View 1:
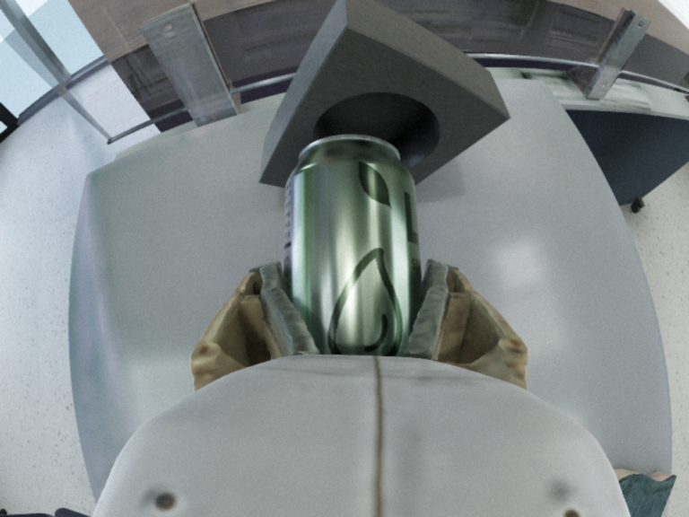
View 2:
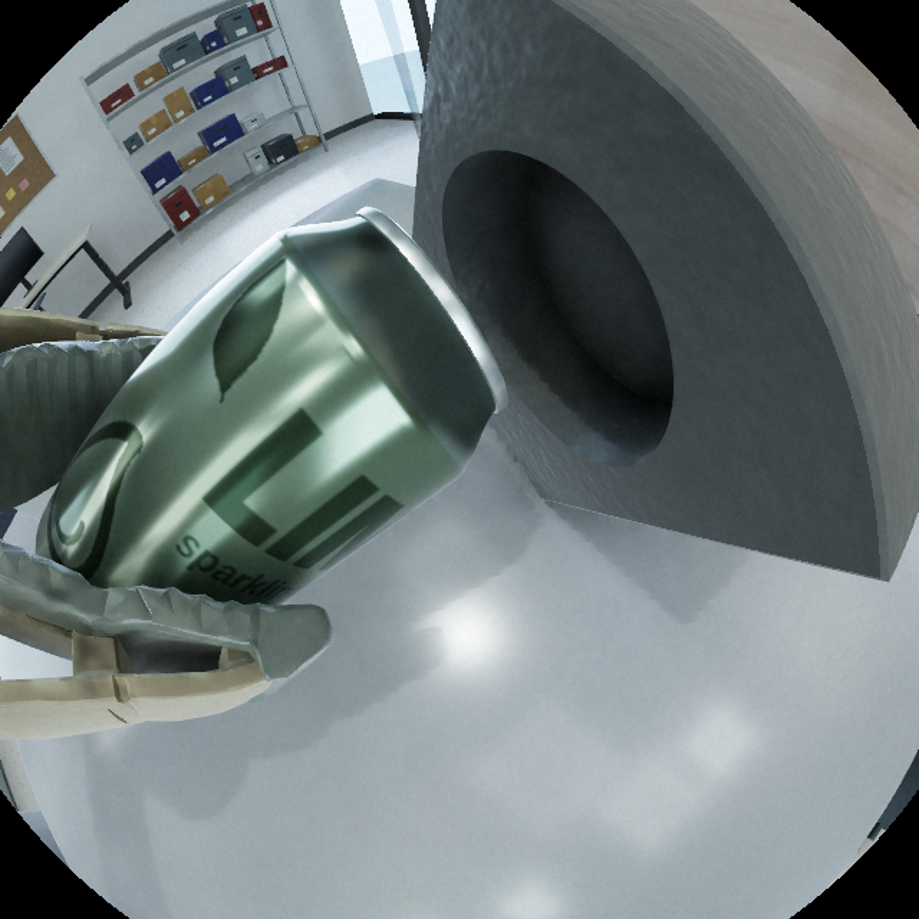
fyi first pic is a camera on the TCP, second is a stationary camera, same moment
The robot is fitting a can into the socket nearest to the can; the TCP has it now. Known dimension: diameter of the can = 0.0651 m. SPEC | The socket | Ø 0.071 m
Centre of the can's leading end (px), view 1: x=349, y=160
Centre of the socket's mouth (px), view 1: x=376, y=139
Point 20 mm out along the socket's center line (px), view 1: x=379, y=168
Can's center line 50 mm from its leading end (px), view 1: x=351, y=253
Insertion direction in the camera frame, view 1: [-0.02, -0.95, 0.31]
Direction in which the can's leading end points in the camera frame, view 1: [-0.02, -0.99, 0.16]
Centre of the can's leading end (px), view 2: x=433, y=308
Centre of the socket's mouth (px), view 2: x=533, y=320
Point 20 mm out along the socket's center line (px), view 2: x=450, y=365
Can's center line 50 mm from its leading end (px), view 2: x=257, y=445
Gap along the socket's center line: 14.6 mm
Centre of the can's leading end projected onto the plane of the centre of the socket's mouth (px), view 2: x=489, y=280
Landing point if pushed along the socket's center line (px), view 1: x=348, y=139
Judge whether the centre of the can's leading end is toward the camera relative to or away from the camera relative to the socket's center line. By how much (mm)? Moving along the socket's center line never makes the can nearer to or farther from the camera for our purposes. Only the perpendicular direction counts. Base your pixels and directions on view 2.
Away, 10.1 mm
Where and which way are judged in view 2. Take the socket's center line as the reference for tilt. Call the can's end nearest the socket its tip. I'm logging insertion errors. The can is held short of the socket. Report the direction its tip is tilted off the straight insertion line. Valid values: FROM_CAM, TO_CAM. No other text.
TO_CAM
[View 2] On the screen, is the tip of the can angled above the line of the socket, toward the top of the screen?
Yes
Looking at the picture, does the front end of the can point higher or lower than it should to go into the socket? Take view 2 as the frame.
higher
